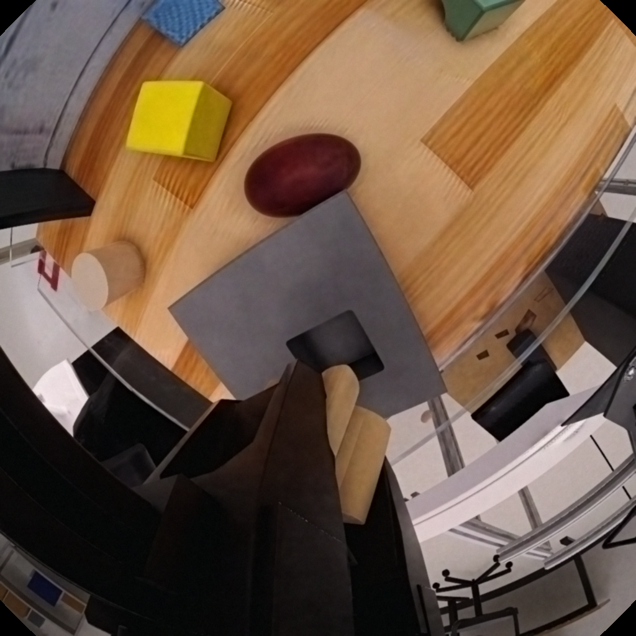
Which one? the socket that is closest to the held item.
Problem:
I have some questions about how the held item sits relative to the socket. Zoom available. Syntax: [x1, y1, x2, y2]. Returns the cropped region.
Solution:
[190, 250, 500, 560]
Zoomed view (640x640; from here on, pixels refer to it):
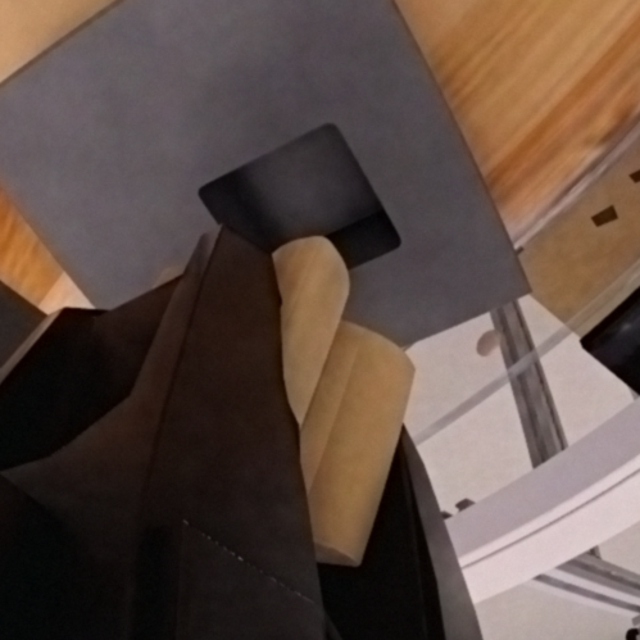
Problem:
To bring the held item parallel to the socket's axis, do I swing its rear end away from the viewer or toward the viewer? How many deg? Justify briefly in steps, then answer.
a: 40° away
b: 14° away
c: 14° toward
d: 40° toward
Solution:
Leading end at [288, 322]
10 mm back along its center line: [259, 389]
If it were straight, that would be at [281, 381]
The difference has a component of 14.9 px away from the viewer
At about 6.21 px/mm, that's 14.9 / 6.21 = 2.4 mm
Its rear end leans asin(2.4 / 10) = 14° that way, so its leading end points toward the viewer
So: c
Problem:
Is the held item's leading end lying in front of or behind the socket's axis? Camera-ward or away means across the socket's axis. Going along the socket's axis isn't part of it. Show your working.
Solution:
Leading end at [288, 322], socket at [300, 218]
Gap along the axis ≈ 31.6 mm
Pushed straight in, it lands at [303, 197]
Its miss has a component of 20.9 px toward the viewer
Scale that way ≈ 5.25 px/mm
Offset = 20.9 / 5.25 = 4.0 mm
So: In front
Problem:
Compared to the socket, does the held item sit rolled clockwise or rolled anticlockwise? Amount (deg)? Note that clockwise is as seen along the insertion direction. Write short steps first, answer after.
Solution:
Across its leading end, its midline runs from [233, 251] to [335, 379]
Matched to the socket, that would run from [232, 252] to [335, 379]
So it's rolled about 0°
So: 0°
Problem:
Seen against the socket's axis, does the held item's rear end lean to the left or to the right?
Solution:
Left
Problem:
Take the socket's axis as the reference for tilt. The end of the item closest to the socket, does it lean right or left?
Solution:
It leans right.
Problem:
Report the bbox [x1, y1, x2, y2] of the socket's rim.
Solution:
[193, 119, 404, 301]
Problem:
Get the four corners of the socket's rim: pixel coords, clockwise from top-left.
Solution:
[193, 189], [332, 119], [404, 245], [272, 301]
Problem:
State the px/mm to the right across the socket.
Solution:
6.0
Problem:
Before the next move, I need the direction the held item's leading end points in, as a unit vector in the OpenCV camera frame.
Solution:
[0.34, -0.56, 0.75]
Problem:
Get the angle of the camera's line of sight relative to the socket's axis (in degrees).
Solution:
30°
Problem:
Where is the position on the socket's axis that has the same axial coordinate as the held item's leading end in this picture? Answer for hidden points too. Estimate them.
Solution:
[285, 346]
